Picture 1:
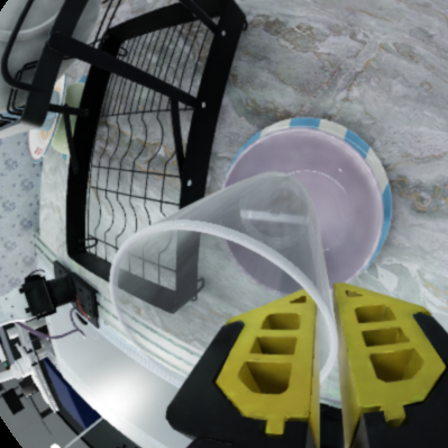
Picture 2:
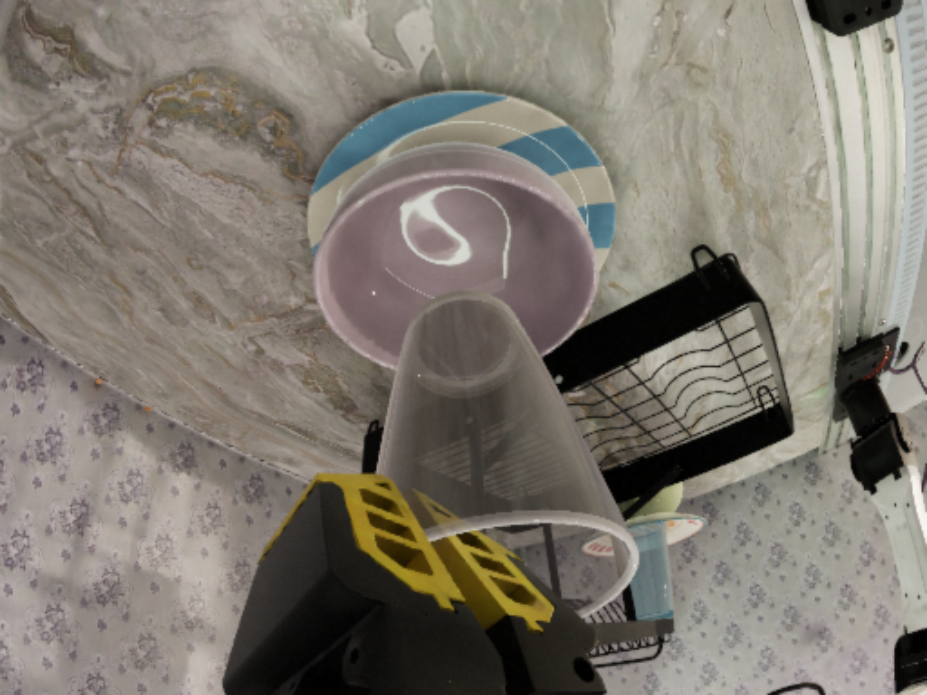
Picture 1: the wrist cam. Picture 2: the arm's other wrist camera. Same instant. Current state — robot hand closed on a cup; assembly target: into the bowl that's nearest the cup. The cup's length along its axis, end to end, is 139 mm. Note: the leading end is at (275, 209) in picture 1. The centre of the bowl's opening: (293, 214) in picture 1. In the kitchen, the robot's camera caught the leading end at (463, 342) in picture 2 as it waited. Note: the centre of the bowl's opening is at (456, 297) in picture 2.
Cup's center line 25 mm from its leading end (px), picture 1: (269, 220)
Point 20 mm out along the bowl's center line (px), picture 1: (287, 216)
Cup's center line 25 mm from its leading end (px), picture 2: (468, 370)
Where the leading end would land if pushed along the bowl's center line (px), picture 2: (462, 311)
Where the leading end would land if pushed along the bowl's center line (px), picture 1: (283, 207)
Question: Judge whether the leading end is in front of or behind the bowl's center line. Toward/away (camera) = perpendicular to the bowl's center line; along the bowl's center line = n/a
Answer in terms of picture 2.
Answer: Behind
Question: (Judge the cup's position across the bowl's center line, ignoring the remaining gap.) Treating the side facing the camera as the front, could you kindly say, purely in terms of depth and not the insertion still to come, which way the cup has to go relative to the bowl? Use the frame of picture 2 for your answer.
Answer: Toward the front
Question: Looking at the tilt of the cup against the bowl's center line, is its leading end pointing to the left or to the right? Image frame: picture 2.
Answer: Left
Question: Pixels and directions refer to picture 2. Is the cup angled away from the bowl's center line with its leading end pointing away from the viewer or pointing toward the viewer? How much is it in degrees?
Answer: 17° away
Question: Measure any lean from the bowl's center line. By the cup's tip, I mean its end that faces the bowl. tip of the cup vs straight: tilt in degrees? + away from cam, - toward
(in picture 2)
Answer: +17°
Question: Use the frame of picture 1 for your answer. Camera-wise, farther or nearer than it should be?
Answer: Farther
